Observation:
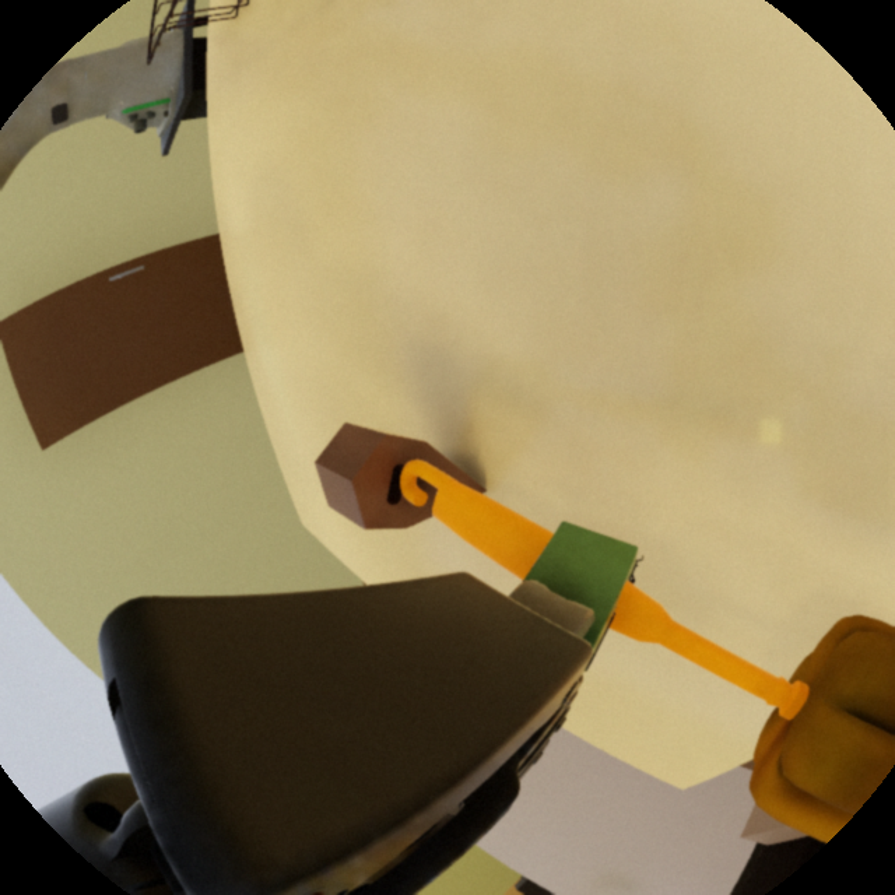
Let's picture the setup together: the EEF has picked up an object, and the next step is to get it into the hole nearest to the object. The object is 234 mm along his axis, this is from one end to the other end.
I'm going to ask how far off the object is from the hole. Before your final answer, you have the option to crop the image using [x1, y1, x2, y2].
[290, 340, 500, 550]
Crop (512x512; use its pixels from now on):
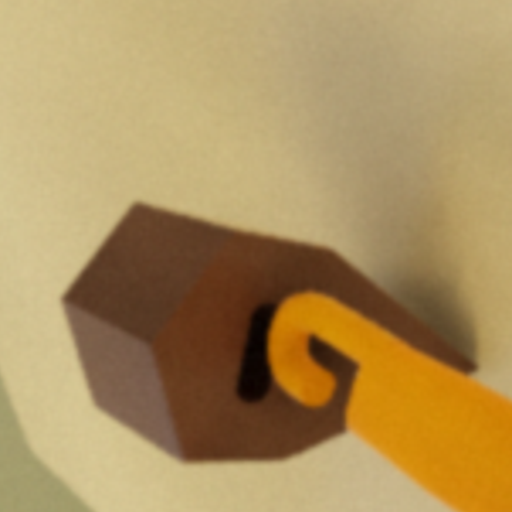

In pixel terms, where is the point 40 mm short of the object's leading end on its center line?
[444, 430]

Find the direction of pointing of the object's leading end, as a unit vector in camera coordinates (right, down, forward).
[-0.64, -0.32, 0.70]

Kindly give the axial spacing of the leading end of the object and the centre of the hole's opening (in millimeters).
2.9 mm

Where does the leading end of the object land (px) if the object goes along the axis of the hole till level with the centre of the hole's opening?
[268, 319]

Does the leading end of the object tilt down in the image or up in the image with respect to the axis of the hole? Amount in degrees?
Up, 8°

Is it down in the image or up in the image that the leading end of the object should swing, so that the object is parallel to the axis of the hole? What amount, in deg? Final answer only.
Down, 8°

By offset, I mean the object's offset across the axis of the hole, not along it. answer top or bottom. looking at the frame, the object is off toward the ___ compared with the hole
top

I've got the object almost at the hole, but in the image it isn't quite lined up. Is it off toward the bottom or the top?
top
